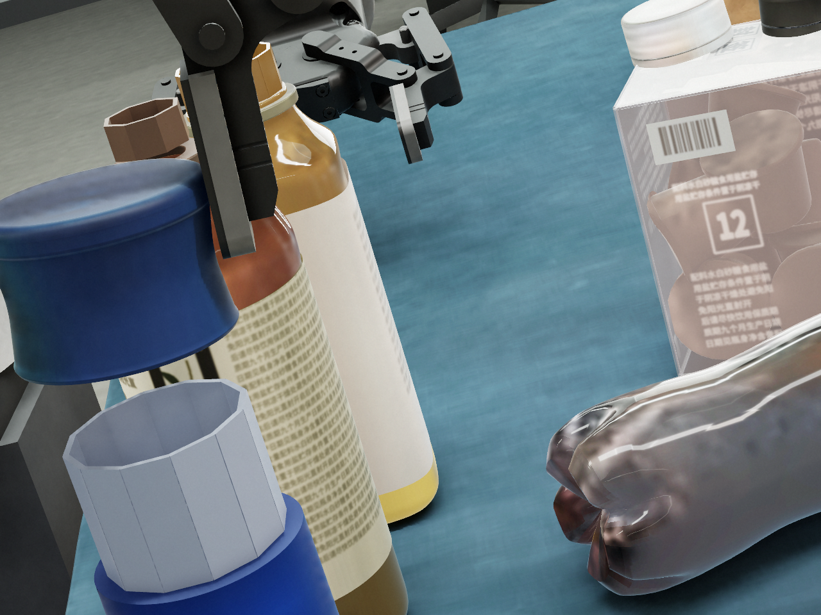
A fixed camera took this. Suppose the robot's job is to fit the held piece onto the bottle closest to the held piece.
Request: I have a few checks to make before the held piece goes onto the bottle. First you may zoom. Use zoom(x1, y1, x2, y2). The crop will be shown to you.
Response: zoom(0, 130, 390, 520)
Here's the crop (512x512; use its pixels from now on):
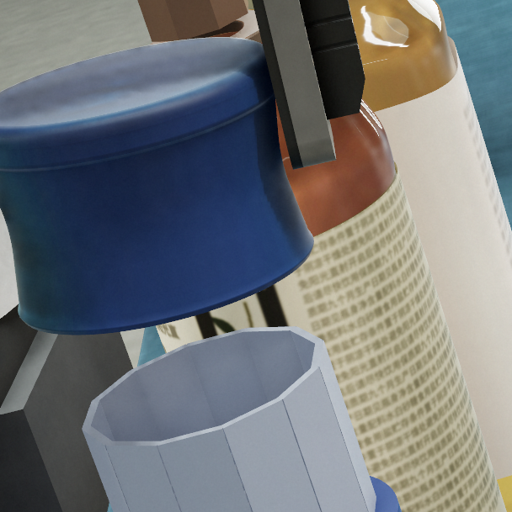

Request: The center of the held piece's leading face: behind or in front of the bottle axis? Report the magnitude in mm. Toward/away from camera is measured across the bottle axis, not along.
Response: Behind, 3.4 mm

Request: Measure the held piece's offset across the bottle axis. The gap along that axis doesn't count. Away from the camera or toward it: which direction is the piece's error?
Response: Away from the camera.

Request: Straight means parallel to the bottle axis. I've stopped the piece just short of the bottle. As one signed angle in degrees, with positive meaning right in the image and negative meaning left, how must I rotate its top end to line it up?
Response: -4.8°

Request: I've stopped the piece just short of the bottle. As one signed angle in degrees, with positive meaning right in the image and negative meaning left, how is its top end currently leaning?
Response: 4.8°

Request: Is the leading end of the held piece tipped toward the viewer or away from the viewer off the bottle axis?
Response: Toward

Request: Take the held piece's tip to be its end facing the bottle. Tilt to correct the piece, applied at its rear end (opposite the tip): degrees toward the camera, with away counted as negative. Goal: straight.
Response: 2.6°
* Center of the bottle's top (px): (203, 384)
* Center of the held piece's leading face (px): (167, 278)
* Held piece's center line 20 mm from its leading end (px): (136, 157)
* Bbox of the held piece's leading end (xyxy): [19, 225, 313, 336]
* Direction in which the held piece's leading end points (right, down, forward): [0.20, 0.94, 0.29]
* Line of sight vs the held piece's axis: 73.9°
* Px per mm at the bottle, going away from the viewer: 2.3
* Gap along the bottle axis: 17.3 mm
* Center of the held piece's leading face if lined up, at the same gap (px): (168, 285)
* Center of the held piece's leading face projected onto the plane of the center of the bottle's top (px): (202, 376)
